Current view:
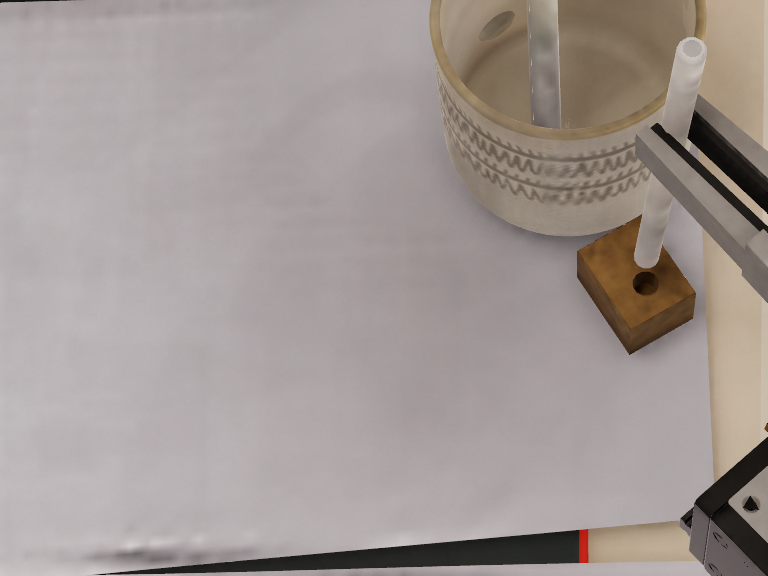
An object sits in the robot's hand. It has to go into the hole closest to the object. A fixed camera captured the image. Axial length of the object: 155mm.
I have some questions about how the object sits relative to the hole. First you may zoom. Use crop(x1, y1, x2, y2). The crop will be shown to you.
crop(600, 210, 720, 330)
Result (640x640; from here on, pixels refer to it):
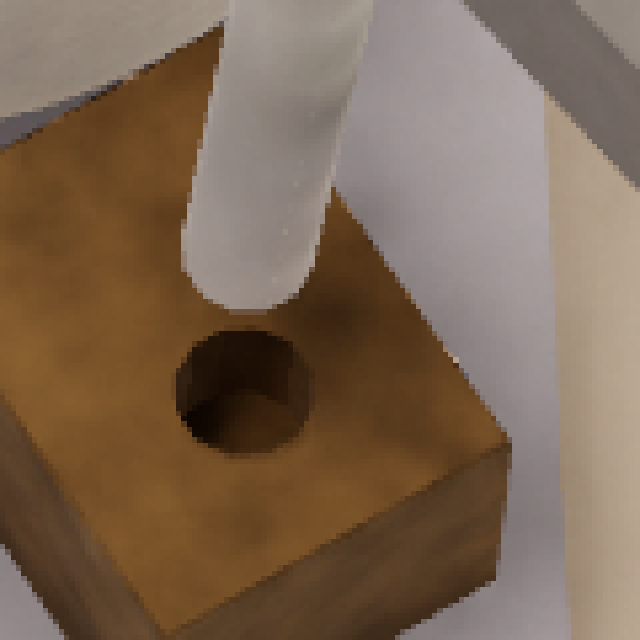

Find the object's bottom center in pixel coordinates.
(245,259)

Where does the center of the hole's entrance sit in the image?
(244,391)

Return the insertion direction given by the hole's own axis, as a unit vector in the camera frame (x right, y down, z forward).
[0.08, 0.39, 0.92]

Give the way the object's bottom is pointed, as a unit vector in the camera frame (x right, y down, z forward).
[0.03, 0.34, 0.94]

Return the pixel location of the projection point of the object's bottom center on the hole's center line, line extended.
(250,300)

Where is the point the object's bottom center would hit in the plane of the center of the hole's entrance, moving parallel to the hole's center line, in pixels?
(239,351)

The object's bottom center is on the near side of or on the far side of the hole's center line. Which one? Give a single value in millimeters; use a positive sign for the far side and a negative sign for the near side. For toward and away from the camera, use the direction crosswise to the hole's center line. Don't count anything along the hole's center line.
2.7

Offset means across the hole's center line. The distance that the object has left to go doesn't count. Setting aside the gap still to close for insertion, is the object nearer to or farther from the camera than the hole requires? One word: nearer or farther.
farther

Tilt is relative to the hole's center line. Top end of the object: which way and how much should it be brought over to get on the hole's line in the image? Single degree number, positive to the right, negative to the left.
-3°

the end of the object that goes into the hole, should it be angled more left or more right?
right

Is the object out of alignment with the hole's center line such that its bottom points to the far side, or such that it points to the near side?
far side
